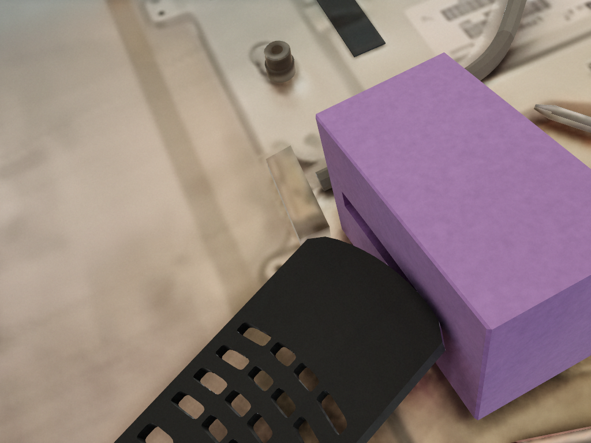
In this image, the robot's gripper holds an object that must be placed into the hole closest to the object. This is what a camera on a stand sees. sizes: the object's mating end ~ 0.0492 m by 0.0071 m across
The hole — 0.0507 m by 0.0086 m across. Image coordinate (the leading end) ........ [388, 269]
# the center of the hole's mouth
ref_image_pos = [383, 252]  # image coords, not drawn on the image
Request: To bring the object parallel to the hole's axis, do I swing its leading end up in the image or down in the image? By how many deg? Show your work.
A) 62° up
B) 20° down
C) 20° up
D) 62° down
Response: Leading end at [388, 269]
50 mm back along its center line: [261, 410]
If it were straight, that would be at [223, 356]
The difference has a component of 65.2 px down in the image
At about 3.91 px/mm, that's 65.2 / 3.91 = 16.7 mm
Its rear end leans asin(16.7 / 50) = 20° that way, so its leading end points up in the image
So: B

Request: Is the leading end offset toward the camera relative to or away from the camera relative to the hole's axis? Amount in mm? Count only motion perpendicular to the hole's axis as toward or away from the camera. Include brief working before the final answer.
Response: Leading end at [388, 269], hole at [383, 252]
Gap along the axis ≈ 3.4 mm
Pushed straight in, it lands at [399, 263]
Its miss has a component of 8.2 px toward the camera
Scale that way ≈ 0.83 px/mm
Offset = 8.2 / 0.83 = 9.9 mm
So: 9.9 mm toward

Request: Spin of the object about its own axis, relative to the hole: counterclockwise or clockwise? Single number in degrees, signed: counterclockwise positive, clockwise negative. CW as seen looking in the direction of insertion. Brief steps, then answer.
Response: Across its leading end, its midline runs from [353, 244] to [426, 297]
Matched to the hole, that would run from [353, 244] to [426, 296]
So it's rolled about 0°
So: 0

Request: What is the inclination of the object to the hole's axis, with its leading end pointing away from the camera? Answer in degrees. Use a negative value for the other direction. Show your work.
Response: If it were straight, the object would be seen about 77° from end-on
It's seen about 77° from end-on
Its rear end leans 77 - 77 = 0°
So: 0

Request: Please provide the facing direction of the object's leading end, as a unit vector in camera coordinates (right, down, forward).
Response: [0.68, -0.71, 0.17]
